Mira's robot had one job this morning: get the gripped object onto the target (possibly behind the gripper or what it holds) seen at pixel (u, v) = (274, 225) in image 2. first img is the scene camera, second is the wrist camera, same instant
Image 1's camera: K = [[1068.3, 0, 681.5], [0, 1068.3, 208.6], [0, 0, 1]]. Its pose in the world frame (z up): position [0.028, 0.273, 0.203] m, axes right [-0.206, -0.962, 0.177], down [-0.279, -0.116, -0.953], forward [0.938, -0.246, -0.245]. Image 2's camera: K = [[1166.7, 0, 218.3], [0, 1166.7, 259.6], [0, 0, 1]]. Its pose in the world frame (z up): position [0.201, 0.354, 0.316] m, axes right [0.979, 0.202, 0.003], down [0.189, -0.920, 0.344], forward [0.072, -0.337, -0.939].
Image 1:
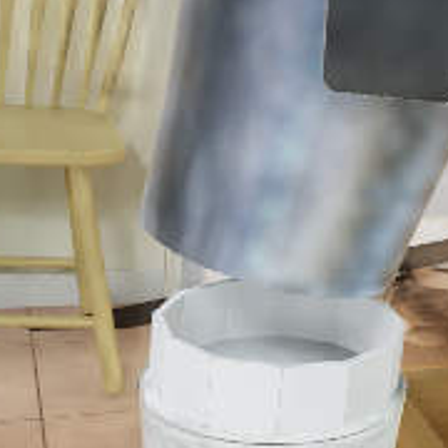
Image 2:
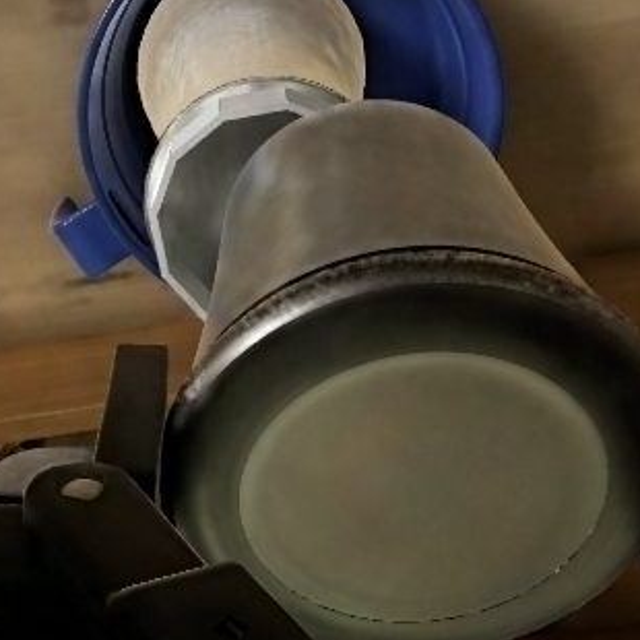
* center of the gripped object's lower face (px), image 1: (271, 246)
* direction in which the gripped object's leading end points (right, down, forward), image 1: [-0.37, 0.92, 0.15]
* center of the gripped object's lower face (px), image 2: (366, 230)

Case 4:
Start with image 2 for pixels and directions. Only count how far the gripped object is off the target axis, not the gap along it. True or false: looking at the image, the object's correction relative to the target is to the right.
False
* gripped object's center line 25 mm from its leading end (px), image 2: (384, 316)
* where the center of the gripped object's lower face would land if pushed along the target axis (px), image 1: (267, 289)
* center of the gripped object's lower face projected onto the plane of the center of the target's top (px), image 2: (360, 213)
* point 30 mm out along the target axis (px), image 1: (298, 163)
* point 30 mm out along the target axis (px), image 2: (283, 288)
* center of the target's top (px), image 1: (284, 318)

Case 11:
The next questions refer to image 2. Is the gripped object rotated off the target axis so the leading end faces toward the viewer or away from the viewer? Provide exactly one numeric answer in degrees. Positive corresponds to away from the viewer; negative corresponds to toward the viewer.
-12

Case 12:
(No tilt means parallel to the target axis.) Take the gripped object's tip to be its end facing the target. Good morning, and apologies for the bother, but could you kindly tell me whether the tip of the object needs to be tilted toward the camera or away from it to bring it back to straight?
Away

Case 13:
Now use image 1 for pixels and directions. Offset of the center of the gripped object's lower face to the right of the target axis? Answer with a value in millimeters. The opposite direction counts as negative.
-4

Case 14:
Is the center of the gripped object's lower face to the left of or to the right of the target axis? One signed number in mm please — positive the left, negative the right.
4
